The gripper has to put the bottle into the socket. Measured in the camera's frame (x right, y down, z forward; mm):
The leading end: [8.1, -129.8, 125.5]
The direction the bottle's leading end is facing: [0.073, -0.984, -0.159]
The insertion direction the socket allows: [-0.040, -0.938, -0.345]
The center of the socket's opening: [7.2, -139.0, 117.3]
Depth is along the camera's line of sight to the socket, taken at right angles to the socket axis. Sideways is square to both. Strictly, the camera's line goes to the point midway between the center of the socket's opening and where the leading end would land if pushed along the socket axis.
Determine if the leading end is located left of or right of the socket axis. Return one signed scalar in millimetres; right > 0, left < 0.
0.1

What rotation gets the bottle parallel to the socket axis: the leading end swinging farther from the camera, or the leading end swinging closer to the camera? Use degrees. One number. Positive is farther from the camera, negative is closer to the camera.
-11

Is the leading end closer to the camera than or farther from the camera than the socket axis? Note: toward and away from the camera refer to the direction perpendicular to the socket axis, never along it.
farther

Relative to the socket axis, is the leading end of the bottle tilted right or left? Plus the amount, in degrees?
right, 6 degrees
